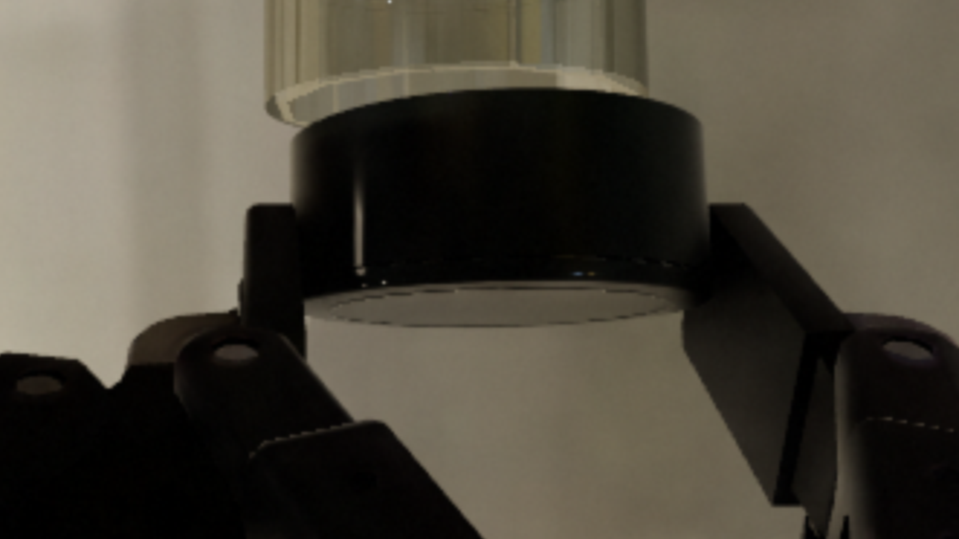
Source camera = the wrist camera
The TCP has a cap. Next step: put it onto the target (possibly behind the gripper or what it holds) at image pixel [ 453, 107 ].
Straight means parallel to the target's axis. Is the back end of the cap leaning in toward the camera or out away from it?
toward

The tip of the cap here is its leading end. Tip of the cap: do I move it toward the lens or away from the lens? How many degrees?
Toward the lens, 4°

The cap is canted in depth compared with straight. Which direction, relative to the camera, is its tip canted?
Away from the camera

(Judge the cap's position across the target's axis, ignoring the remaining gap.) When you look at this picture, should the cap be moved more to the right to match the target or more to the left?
left

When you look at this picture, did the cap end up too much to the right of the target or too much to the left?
right

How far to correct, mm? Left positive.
5 mm
